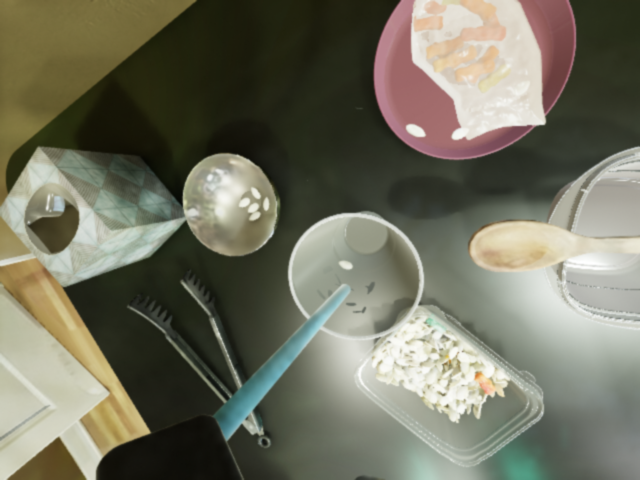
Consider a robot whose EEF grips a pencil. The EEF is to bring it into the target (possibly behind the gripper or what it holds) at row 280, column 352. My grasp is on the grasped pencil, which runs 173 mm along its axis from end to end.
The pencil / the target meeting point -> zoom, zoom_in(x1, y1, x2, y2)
zoom_in(240, 140, 470, 370)
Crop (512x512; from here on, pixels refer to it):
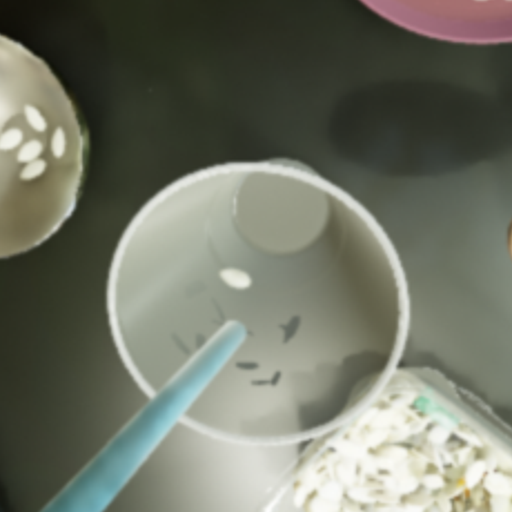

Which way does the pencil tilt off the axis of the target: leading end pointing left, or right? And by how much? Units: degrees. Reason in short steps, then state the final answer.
Leading end at (235, 331)
50 mm back along its center line: (169, 404)
If it were straight, that would be at (204, 425)
The difference has a component of 40.2 px left
At about 4.88 px/mm, that's 40.2 / 4.88 = 8.2 mm
Its rear end leans asin(8.2 / 50) = 9° that way, so its leading end points right
Answer: 9 degrees right

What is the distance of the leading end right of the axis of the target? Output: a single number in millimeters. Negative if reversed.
-2.5

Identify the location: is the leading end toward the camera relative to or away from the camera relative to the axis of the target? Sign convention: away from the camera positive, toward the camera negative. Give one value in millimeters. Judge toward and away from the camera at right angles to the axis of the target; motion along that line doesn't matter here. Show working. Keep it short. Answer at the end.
Leading end at (235, 331), target at (250, 311)
Gap along the axis ≈ 29.9 mm
Pushed straight in, it lands at (247, 295)
Its miss has a component of 14.4 px toward the camera
Scale that way ≈ 2.88 px/mm
Offset = 14.4 / 2.88 = 5.0 mm
Answer: -5.0

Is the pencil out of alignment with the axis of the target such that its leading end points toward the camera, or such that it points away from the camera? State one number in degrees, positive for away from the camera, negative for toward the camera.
2

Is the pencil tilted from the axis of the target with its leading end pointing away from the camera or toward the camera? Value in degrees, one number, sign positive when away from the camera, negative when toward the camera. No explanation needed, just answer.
2
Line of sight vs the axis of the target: 22 degrees
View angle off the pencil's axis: 24 degrees
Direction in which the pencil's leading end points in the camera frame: [0.36, -0.15, 0.92]
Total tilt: 10 degrees
